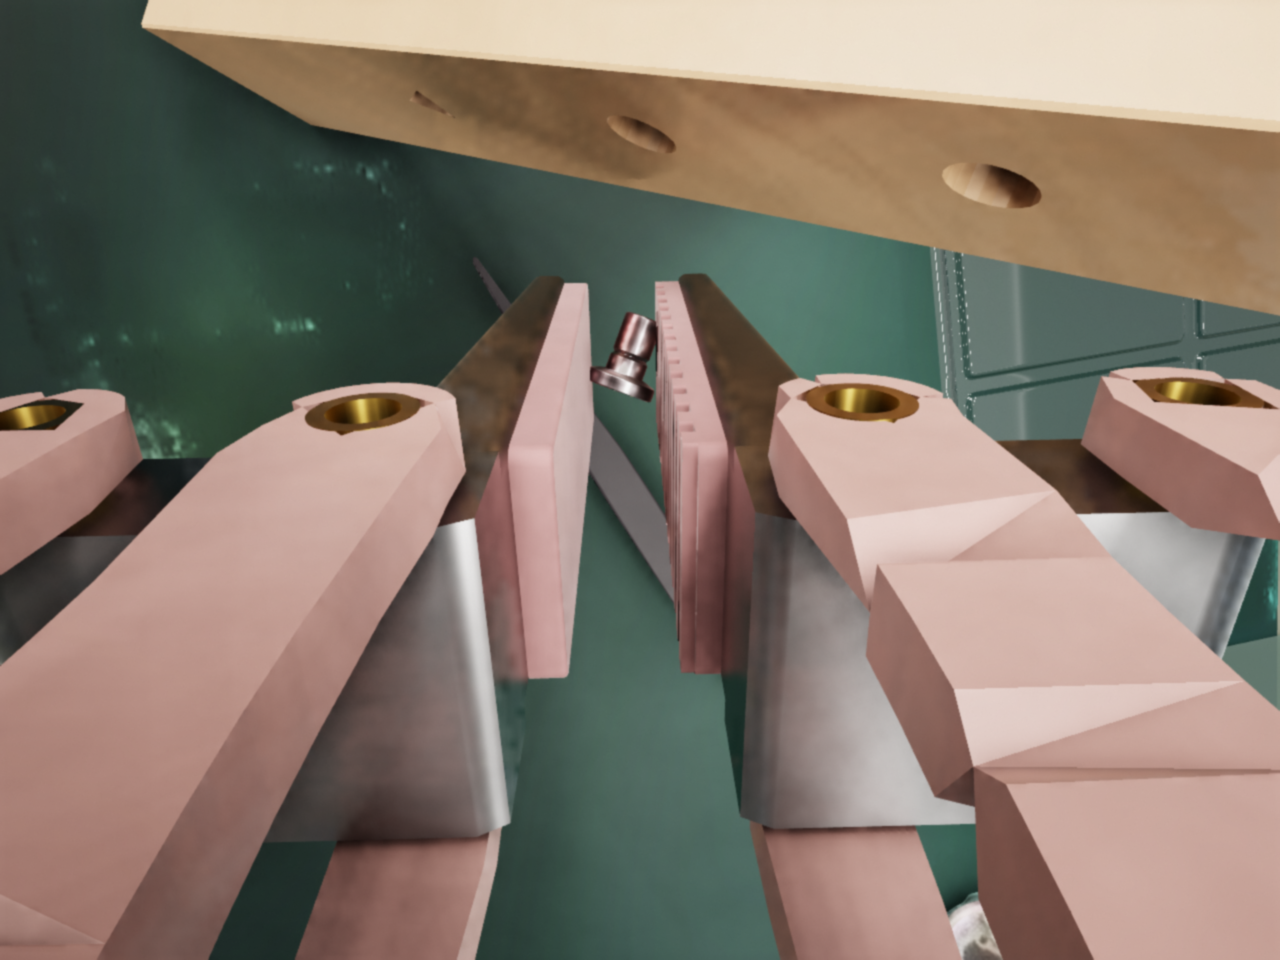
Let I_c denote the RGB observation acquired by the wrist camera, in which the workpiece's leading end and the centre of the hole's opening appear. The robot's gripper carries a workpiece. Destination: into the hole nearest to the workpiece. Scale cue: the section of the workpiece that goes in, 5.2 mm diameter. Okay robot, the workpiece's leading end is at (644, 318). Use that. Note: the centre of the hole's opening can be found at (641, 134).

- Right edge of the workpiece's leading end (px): (662, 325)
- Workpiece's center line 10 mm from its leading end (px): (618, 389)
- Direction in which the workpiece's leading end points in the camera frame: [0.35, -0.93, -0.11]
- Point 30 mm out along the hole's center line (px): (556, 358)
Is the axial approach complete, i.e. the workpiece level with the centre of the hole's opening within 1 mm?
No
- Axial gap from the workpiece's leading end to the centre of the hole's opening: 20.7 mm
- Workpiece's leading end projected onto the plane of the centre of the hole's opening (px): (702, 167)
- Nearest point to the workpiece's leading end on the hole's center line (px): (582, 290)
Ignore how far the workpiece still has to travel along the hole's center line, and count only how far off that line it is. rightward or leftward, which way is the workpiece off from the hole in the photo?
rightward
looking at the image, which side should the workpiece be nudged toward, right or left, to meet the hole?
left
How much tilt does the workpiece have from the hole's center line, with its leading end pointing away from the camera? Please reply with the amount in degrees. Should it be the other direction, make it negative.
-2
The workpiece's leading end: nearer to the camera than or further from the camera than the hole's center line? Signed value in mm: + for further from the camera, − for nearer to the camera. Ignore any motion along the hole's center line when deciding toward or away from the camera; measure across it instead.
+2.5
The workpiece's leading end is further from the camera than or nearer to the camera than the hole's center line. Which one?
Further
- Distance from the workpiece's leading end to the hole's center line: 9.1 mm
